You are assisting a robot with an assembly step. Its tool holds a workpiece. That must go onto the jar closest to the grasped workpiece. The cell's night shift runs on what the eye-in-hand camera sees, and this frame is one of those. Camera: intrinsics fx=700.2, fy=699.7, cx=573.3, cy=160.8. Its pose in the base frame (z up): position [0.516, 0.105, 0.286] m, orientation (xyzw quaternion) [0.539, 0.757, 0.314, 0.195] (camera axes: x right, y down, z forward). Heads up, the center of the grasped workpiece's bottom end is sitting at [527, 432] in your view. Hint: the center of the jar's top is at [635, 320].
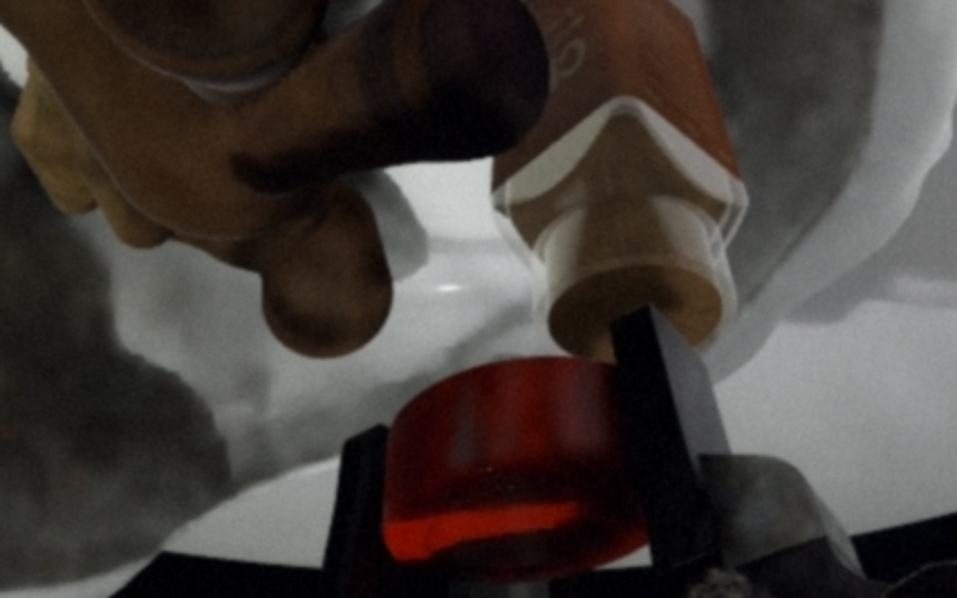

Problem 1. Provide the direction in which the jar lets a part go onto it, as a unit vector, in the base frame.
[0.00, 0.00, -1.00]

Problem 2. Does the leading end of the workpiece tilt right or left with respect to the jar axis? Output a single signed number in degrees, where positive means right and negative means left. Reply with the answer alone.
-4.5

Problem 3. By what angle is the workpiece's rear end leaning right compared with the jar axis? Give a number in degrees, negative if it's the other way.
4.5

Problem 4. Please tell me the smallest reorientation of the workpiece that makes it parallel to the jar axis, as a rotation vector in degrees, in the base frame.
[4, 3, 0]

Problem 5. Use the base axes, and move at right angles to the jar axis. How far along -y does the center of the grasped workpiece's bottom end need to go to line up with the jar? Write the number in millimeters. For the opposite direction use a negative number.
-19

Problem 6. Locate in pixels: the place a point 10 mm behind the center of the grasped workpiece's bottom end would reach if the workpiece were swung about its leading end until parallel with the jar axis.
[527, 496]

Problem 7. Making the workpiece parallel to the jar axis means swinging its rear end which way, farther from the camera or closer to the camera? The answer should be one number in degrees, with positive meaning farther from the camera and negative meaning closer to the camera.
1.5

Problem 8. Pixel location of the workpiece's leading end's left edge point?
[389, 452]

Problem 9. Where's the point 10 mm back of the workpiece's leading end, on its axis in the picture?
[532, 495]

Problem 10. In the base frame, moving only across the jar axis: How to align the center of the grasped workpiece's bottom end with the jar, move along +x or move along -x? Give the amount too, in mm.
6 mm -x

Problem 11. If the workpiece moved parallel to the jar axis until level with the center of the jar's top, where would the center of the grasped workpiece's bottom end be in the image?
[528, 322]
